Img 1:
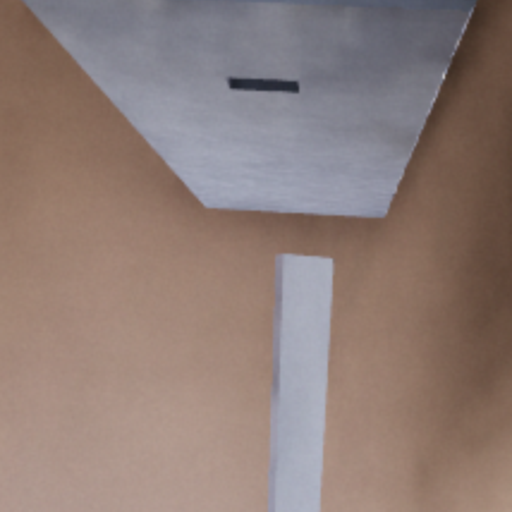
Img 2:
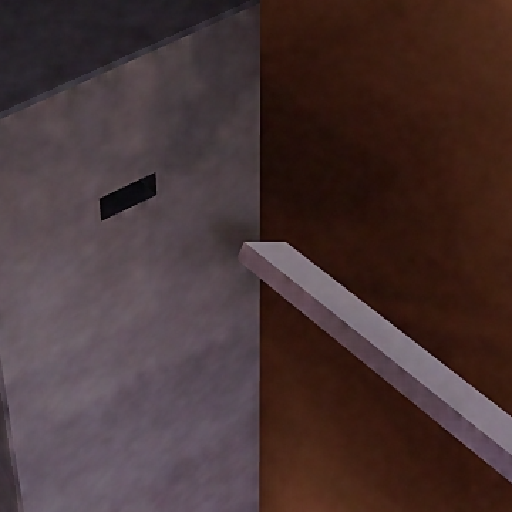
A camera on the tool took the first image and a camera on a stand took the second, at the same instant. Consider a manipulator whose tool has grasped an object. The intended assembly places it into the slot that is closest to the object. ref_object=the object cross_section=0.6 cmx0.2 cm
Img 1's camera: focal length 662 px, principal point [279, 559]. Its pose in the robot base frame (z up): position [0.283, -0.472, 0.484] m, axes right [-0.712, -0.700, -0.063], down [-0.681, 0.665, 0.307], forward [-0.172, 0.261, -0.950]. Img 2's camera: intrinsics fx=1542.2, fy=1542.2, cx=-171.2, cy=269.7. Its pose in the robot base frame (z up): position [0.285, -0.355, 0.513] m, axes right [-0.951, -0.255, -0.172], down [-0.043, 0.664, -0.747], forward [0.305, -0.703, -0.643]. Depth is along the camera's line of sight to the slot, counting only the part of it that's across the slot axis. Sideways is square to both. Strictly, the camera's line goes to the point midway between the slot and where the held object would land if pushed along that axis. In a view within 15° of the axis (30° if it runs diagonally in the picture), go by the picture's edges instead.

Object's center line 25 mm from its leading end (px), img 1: [294, 485]
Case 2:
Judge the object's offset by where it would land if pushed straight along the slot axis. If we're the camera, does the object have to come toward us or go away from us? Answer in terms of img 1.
away from us
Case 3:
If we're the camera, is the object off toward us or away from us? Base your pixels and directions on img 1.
toward us
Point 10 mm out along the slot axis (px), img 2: [183, 244]
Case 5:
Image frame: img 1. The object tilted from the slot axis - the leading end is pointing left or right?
Left
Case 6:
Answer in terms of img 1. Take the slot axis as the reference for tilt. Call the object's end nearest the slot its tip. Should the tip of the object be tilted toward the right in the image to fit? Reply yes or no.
yes
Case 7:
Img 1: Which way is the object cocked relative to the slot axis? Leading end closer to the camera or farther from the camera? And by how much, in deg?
Closer, 1°
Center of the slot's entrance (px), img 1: [263, 85]
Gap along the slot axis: 16 mm
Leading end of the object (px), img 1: [304, 256]
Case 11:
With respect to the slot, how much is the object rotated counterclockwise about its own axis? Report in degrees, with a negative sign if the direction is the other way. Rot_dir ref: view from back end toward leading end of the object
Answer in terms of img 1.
-29
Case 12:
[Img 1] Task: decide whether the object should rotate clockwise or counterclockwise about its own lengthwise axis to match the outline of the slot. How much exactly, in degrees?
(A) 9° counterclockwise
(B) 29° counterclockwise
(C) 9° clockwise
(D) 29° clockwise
B
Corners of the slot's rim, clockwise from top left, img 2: [99, 198], [155, 172], [156, 195], [101, 221]
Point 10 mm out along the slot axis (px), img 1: [257, 196]
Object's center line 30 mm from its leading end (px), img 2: [487, 429]
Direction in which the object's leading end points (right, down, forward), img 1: [0.04, -0.95, -0.32]
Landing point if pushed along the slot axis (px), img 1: [316, 86]
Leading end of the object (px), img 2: [261, 250]
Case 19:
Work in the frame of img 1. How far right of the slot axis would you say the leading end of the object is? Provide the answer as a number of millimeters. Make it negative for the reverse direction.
+5
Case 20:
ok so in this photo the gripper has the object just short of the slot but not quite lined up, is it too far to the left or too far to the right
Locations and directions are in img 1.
too far to the right
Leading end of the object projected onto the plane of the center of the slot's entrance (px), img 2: [169, 175]
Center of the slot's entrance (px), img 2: [128, 196]
